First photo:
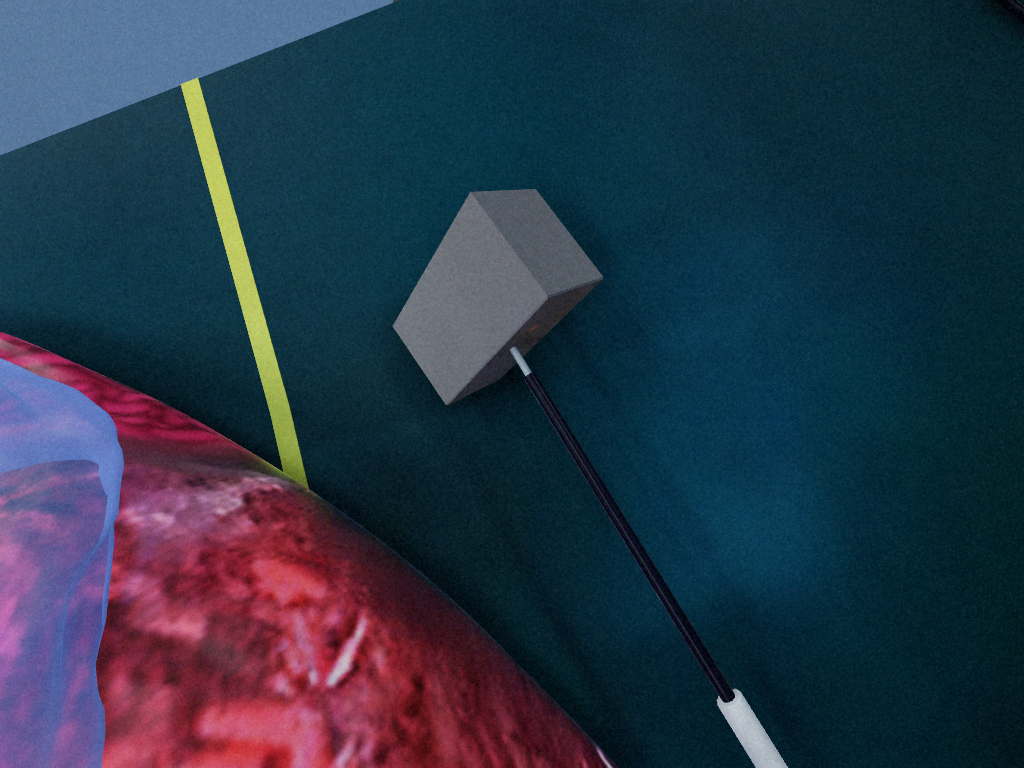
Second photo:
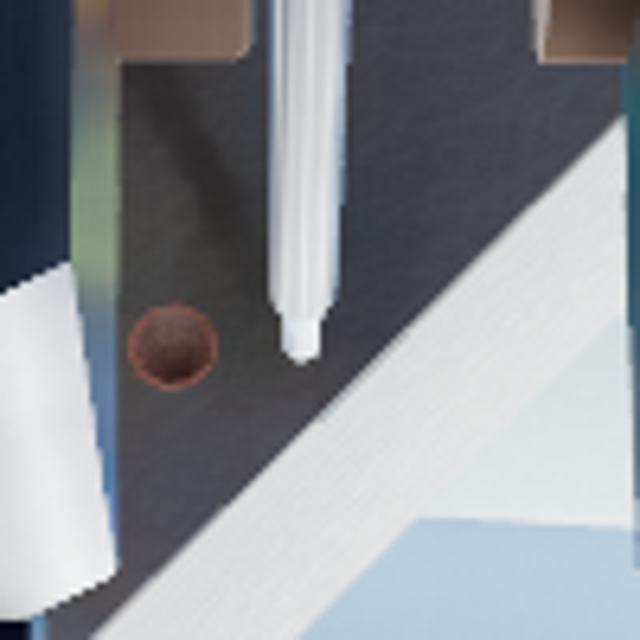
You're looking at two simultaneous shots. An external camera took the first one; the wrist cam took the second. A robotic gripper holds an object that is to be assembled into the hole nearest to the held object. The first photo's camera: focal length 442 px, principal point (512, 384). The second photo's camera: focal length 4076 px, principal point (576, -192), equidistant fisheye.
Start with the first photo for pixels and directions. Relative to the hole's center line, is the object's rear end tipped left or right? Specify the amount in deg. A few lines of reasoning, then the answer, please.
Leading end at (512, 348)
50 mm back along its center line: (597, 485)
If it were straight, that would be at (606, 479)
The difference has a component of 10.9 px left
At about 3.29 px/mm, that's 10.9 / 3.29 = 3.3 mm
Its rear end leans asin(3.3 / 50) = 4° that way, so its leading end points right
So: 4 degrees left
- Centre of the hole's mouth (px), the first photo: (531, 329)
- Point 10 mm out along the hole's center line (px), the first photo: (549, 354)
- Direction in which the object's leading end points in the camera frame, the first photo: [-0.52, -0.85, 0.13]
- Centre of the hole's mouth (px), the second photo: (172, 346)
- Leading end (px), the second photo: (301, 343)
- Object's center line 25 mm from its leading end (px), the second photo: (304, 199)
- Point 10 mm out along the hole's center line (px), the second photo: (158, 292)
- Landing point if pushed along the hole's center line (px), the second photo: (302, 352)
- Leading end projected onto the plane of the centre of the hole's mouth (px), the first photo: (509, 344)
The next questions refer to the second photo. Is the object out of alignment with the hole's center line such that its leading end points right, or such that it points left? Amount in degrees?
4 degrees left
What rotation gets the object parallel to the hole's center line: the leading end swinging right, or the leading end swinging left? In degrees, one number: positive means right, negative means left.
4
